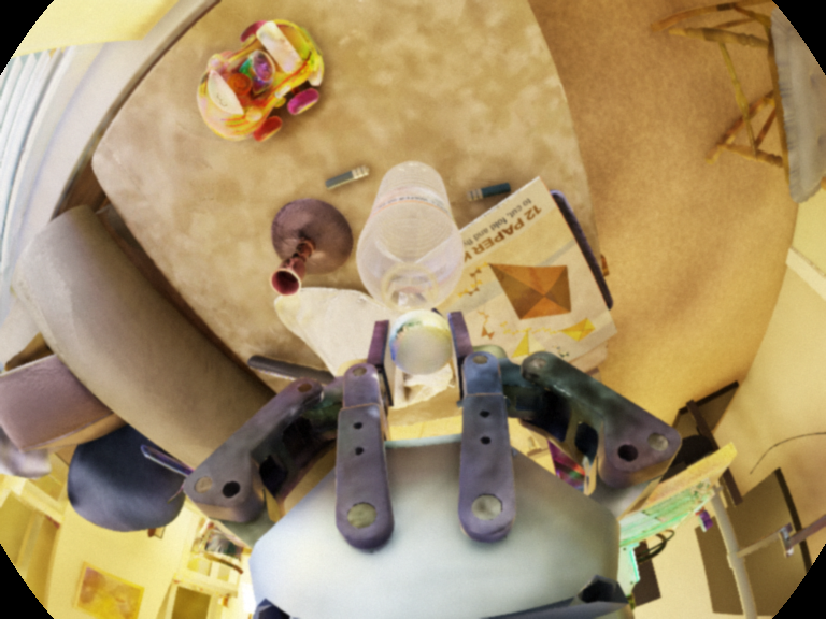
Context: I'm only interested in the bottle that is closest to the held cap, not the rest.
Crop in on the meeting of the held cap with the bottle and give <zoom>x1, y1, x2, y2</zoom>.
<zoom>360, 230, 490, 360</zoom>
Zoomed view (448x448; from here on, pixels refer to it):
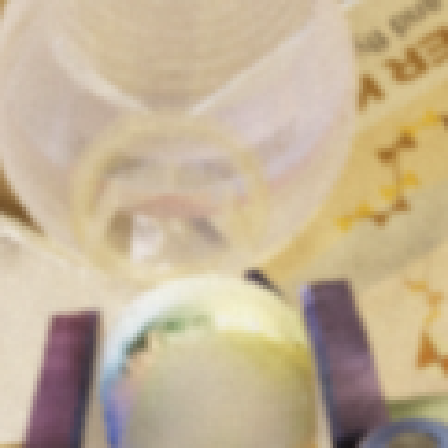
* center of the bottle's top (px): (169, 255)
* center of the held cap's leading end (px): (208, 372)
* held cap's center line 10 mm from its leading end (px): (210, 414)
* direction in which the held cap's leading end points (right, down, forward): [0.00, -0.45, 0.89]
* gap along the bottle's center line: 17.1 mm
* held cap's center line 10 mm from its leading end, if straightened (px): (209, 426)
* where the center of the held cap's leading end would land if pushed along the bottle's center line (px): (206, 291)

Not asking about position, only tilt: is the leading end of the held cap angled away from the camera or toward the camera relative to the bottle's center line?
away

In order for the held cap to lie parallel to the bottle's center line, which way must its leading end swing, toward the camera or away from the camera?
toward

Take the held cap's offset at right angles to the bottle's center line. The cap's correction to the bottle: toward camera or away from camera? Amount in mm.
Toward camera, 6.6 mm.

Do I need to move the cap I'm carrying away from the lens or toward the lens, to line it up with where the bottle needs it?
I need to move it toward the lens.
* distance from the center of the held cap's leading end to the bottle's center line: 8.4 mm
